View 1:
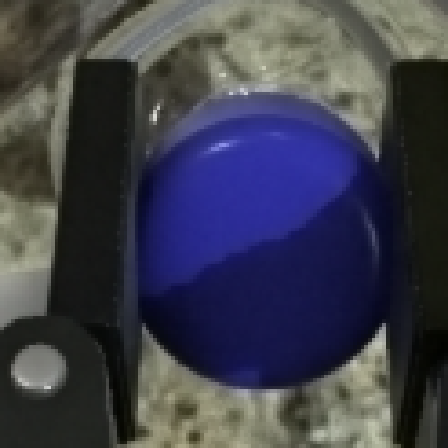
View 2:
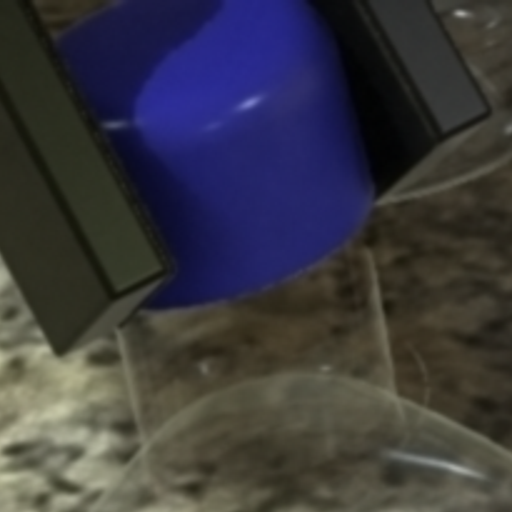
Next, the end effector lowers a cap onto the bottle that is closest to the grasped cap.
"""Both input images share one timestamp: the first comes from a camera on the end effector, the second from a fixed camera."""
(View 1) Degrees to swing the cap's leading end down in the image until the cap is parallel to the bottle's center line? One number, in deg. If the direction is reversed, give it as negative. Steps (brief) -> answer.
Leading end at (262, 221)
20 mm back along its center line: (263, 263)
If it were straight, that would be at (265, 238)
The difference has a component of 26.0 px down in the image
At about 9.5 px/mm, that's 26.0 / 9.5 = 2.7 mm
Its tail end leans asin(2.7 / 20) = 8° that way, so its leading end points up in the image
So: 8
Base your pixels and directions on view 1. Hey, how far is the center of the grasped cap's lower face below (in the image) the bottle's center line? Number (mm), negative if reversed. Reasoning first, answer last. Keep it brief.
Leading end at (262, 221), bottle at (263, 184)
Gap along the axis ≈ 5.0 mm
Pushed straight on, it lands at (261, 217)
Its miss has a component of 33.1 px down in the image
Scale that way ≈ 8.11 px/mm
Offset = 33.1 / 8.11 = 4.1 mm
So: 4.1
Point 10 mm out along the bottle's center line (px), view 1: (265, 189)
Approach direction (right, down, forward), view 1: [0.01, -0.04, 1.00]
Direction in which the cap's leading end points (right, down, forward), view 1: [0.02, -0.18, 0.98]
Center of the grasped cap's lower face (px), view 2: (214, 227)
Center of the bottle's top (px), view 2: (243, 288)
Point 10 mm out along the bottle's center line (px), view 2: (226, 202)
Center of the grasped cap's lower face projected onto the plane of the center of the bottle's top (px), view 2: (222, 270)
